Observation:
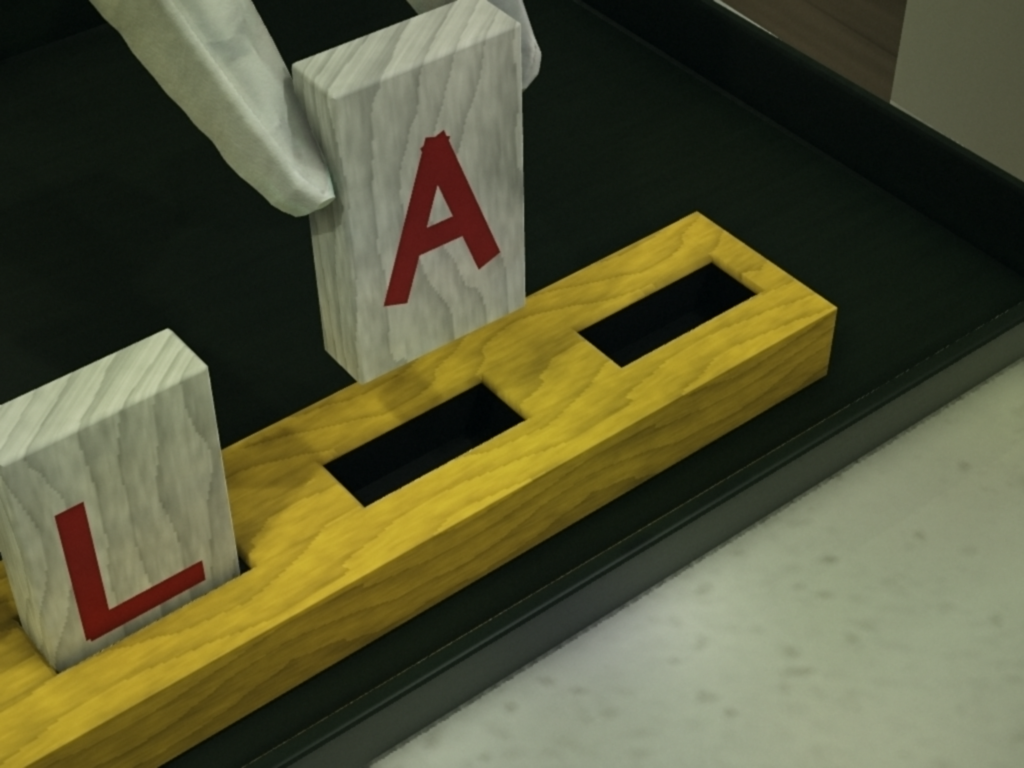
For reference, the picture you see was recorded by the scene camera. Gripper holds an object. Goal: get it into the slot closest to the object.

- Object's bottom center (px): (426, 329)
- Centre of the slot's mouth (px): (425, 437)
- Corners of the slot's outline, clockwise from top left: (317, 460), (481, 374), (530, 416), (363, 506)
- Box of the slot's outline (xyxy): [317, 374, 530, 506]
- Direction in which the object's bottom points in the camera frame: [0.02, 0.74, 0.67]
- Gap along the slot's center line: 22.9 mm
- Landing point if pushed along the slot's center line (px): (431, 427)
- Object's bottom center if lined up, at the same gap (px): (420, 339)
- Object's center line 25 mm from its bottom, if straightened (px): (421, 210)
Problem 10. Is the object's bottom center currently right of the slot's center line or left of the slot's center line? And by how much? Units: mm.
1.1 mm right
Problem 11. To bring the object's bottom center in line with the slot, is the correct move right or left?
Left
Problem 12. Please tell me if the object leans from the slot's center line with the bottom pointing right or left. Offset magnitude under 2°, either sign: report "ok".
ok
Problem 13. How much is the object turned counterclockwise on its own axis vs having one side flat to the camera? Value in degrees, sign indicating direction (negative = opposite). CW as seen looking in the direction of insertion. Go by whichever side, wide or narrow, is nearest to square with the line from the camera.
31.8
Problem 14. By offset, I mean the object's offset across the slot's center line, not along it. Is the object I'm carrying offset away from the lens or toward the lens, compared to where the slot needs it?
It's offset away from the lens.
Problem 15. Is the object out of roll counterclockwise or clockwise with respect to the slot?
Clockwise
